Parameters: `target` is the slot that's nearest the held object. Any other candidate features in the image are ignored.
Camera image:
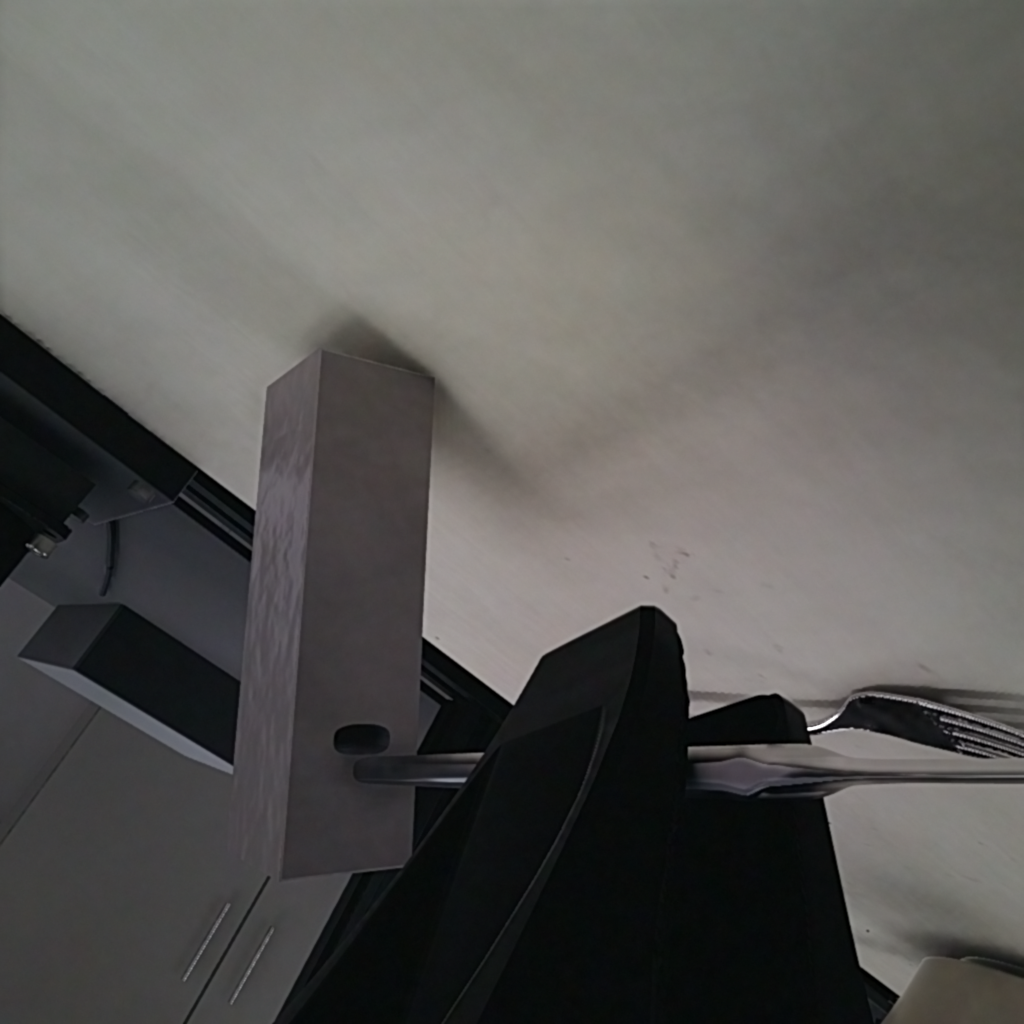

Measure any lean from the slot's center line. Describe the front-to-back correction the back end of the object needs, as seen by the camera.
Leaning away from the camera

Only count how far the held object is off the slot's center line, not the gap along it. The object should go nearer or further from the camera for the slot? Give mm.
Nearer, 2.0 mm.

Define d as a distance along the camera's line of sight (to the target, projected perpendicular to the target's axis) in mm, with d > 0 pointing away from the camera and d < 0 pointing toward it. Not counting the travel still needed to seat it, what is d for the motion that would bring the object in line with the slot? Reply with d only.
-2.0

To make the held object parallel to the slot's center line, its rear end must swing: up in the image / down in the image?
Down

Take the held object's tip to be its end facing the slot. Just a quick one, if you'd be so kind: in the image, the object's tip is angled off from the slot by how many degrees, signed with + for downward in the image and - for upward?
+5°
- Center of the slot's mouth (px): [362, 739]
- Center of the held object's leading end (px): [373, 769]
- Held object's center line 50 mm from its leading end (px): [486, 768]
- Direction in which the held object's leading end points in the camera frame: [-0.47, 0.26, 0.84]
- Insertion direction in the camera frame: [-0.58, 0.14, 0.80]
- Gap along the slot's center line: 4.0 mm
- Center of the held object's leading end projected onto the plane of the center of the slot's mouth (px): [364, 767]
